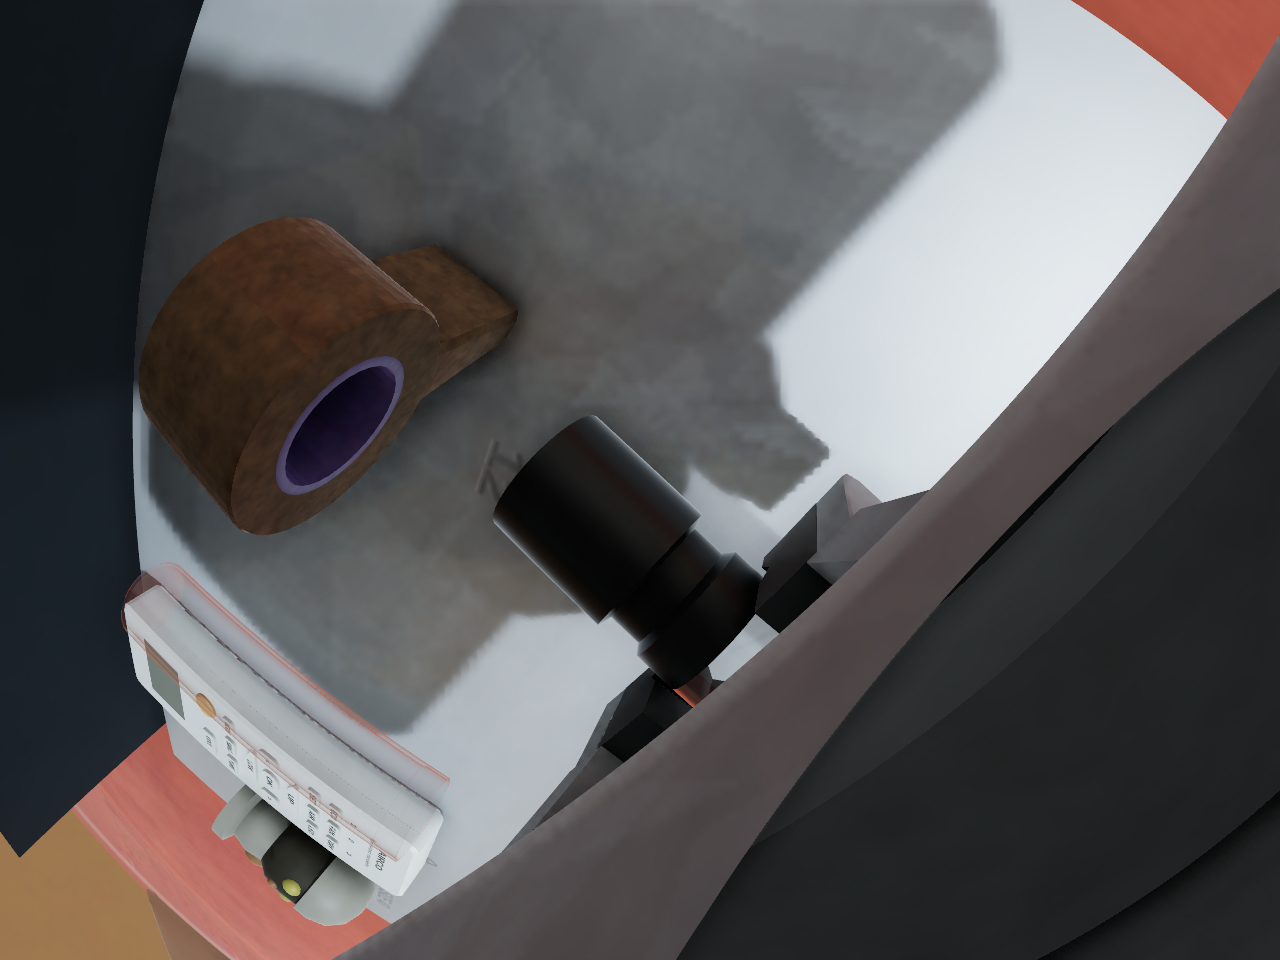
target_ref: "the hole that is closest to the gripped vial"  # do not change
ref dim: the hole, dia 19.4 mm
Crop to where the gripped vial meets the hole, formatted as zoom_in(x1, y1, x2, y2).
zoom_in(80, 170, 760, 850)
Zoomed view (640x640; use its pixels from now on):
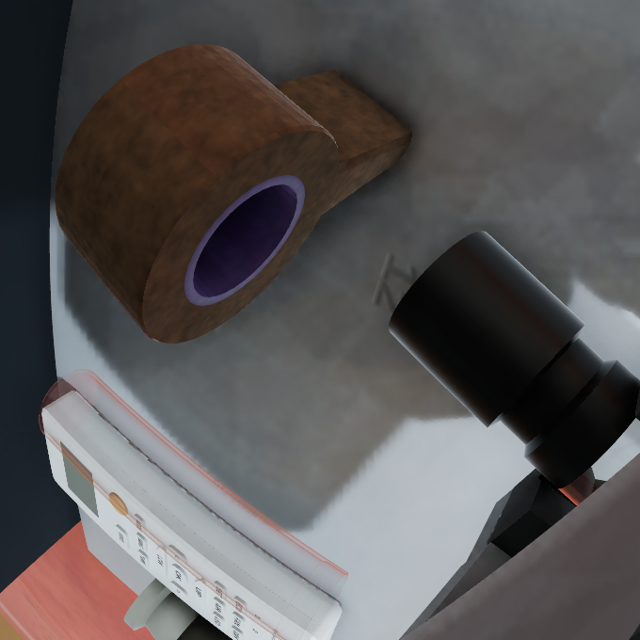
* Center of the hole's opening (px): (246, 242)
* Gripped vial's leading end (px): (439, 283)
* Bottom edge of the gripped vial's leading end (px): (390, 332)
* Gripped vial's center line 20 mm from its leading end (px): (548, 387)
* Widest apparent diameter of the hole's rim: 142 px
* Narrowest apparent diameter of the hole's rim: 58 px
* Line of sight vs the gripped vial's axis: 76 deg
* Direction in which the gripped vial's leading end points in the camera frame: [-0.73, -0.68, 0.12]
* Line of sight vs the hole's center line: 66 deg
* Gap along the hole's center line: 23.6 mm
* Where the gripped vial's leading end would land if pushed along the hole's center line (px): (315, 176)
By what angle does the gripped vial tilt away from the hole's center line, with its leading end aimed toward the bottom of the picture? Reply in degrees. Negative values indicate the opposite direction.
-4
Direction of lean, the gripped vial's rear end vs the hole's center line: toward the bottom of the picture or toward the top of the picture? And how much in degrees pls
4 deg down
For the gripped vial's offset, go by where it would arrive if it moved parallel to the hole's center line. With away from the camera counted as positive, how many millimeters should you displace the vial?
-2.6 mm
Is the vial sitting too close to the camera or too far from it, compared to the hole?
Too far
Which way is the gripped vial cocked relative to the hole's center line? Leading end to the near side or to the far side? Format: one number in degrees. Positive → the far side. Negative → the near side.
6
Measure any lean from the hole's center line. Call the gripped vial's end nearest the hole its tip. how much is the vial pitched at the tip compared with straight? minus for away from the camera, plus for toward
-6°
